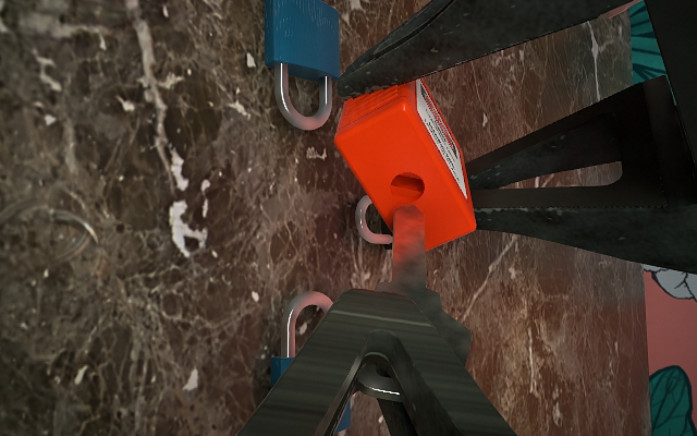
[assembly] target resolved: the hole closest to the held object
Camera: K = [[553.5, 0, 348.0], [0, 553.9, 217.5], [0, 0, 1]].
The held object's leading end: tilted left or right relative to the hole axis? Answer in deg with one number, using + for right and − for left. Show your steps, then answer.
Leading end at (409, 207)
30 mm back along its center line: (408, 292)
If it were straight, that would be at (409, 285)
The difference has a component of 1.1 px left
At about 5.01 px/mm, that's 1.1 / 5.01 = 0.2 mm
Its rear end leans asin(0.2 / 30) = 0° that way
Answer: 0
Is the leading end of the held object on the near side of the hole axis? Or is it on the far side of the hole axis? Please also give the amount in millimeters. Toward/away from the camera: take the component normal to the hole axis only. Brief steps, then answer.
Leading end at (409, 207), hole at (407, 187)
Gap along the axis ≈ 1.6 mm
Pushed straight in, it lands at (409, 204)
Its miss has a component of 17.1 px to the far side
Scale that way ≈ 3.54 px/mm
Offset = 17.1 / 3.54 = 4.8 mm
Answer: 4.8 mm to the far side
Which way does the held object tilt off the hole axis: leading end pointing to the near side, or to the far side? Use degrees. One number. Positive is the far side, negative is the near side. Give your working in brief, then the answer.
Leading end at (409, 207)
30 mm back along its center line: (408, 292)
If it were straight, that would be at (409, 285)
The difference has a component of 7.7 px to the far side
At about 3.89 px/mm, that's 7.7 / 3.89 = 2.0 mm
Its rear end leans asin(2.0 / 30) = 4° that way, so its leading end points to the near side
Answer: -4
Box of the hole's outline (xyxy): [390, 172, 424, 202]
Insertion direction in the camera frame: [0.09, -0.53, 0.84]
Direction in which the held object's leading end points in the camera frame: [0.09, -0.58, 0.81]
